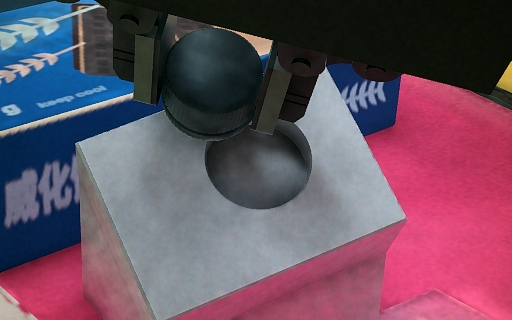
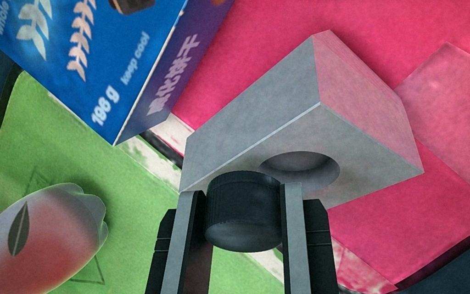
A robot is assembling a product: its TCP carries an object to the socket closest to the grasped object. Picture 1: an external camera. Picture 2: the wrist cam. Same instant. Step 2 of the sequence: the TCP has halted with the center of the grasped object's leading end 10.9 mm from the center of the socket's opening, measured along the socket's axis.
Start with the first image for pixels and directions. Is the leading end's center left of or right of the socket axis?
Left

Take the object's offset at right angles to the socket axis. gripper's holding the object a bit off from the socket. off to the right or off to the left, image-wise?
to the left

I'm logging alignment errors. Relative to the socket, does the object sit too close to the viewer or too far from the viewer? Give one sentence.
It sits too far from the viewer.

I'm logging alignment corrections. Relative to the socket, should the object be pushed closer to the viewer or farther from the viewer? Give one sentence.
It should be pushed closer to the viewer.
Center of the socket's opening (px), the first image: (258, 158)
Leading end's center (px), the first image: (209, 98)
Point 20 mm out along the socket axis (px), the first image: (266, 130)
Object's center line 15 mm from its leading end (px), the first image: (214, 73)
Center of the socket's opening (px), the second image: (297, 174)
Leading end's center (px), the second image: (246, 190)
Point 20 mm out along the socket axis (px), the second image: (300, 222)
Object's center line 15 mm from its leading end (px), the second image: (244, 229)
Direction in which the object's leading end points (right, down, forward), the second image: [0.05, -0.79, 0.61]
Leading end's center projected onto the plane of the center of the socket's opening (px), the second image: (246, 165)
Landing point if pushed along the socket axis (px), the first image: (207, 114)

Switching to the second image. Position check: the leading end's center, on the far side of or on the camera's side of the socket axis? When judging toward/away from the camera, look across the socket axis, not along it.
Camera's side

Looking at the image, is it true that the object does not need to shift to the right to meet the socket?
No

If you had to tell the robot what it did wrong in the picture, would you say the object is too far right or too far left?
I'd say it's too far left.
